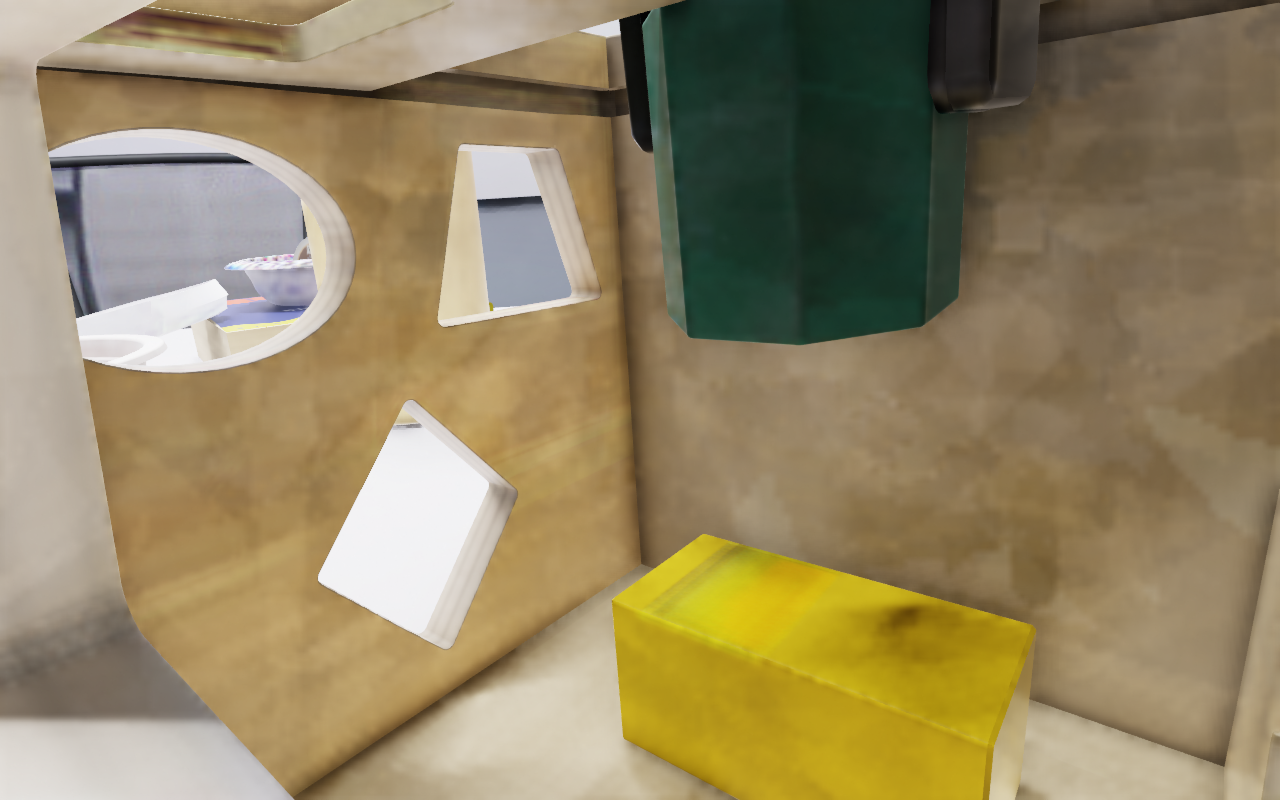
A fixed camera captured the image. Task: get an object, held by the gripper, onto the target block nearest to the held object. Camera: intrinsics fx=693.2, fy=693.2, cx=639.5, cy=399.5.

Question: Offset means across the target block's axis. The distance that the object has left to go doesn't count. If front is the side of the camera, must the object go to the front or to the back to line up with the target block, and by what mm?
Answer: To the front, 2 mm.

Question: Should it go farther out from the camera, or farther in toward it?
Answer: Farther in toward the camera, 2 mm.

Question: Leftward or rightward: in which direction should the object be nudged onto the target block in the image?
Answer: Rightward

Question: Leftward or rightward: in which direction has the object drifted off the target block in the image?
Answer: Leftward

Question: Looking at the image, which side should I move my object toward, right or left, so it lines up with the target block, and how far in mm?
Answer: Right, 1 mm

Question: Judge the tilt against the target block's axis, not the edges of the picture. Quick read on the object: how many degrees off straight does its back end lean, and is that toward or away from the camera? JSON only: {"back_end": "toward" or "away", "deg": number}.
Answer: {"back_end": "toward", "deg": 4}

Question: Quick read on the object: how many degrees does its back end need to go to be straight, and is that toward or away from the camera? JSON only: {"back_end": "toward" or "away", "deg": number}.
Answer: {"back_end": "away", "deg": 4}

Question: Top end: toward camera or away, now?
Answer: toward

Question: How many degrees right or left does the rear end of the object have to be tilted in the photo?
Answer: 2° right.
